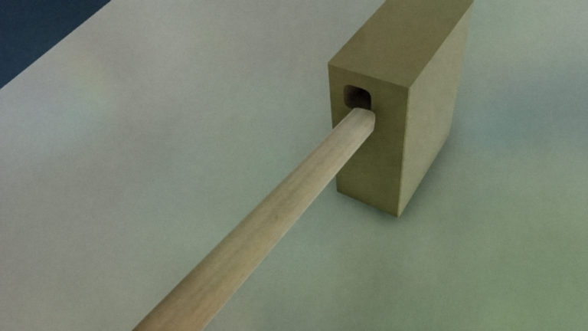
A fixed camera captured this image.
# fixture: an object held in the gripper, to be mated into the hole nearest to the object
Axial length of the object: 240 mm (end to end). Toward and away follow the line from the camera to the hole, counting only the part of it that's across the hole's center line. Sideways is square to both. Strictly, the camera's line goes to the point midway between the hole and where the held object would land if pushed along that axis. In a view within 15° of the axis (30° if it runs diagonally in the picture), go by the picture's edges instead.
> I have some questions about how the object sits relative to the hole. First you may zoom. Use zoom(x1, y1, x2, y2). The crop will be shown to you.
zoom(260, 40, 420, 200)
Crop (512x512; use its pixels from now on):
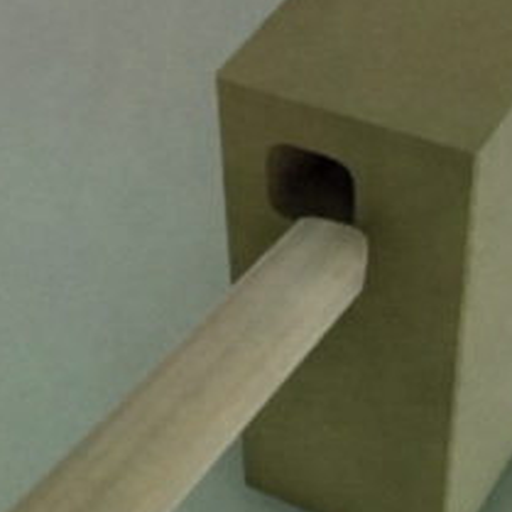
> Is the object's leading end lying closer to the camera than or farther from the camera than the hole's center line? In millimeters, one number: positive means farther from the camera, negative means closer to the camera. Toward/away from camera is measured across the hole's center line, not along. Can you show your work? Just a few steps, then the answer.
Leading end at [330, 255], hole at [309, 189]
Gap along the axis ≈ 3.6 mm
Pushed straight in, it lands at [348, 232]
Its miss has a component of 9.8 px farther from the camera
Scale that way ≈ 7.0 px/mm
Offset = 9.8 / 7.0 = 1.4 mm
=> 1.4
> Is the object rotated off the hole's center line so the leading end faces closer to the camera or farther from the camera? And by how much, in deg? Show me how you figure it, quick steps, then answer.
If it were straight, the object would be seen about 50° from end-on
It's seen about 32° from end-on
Its rear end leans 50 - 32 = 18° closer to the camera, so its leading end points farther from the camera
=> farther, 18°
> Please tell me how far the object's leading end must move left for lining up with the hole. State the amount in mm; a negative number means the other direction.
5.5
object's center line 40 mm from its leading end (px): [134, 466]
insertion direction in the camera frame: [0.55, -0.66, 0.51]
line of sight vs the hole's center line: 48°
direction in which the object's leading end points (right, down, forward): [0.48, -0.47, 0.74]
